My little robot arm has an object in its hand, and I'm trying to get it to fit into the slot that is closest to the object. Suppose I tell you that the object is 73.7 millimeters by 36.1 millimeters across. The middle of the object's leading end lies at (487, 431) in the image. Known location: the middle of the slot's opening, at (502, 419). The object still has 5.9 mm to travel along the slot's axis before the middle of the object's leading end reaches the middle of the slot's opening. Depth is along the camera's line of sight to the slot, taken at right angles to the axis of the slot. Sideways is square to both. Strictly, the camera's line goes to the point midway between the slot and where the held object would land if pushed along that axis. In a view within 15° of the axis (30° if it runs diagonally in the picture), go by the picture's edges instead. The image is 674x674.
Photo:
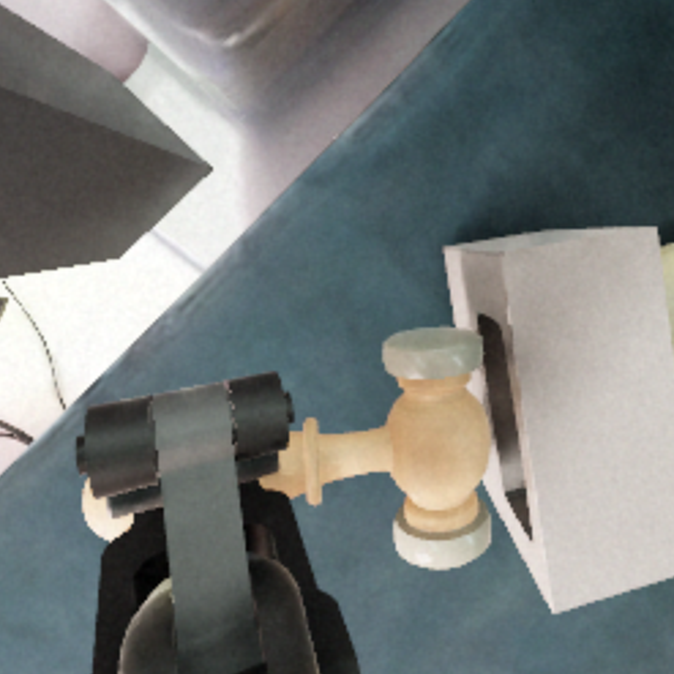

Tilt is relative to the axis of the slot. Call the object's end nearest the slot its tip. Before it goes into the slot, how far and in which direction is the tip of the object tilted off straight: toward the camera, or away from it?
6° away from the camera
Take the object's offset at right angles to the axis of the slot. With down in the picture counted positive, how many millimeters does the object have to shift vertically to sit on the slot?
-2.8 mm
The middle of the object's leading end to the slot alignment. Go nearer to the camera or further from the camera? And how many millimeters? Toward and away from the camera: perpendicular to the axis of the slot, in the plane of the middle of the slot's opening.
Can't tell exactly from this view: probably between 6.0 mm nearer and 13.0 mm further. A closer look or another angle would help.
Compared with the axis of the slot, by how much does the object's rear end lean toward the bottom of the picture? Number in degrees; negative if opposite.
-4
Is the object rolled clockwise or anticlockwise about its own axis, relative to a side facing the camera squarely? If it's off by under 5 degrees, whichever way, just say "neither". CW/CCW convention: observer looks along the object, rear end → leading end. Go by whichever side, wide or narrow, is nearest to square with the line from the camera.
clockwise
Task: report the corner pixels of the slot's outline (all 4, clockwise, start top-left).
(474, 308), (502, 324), (535, 551), (503, 495)
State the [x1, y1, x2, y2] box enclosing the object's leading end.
[480, 335, 494, 525]
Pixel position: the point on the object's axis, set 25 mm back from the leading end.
(418, 442)
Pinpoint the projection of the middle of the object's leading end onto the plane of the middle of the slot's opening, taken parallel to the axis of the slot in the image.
(503, 427)
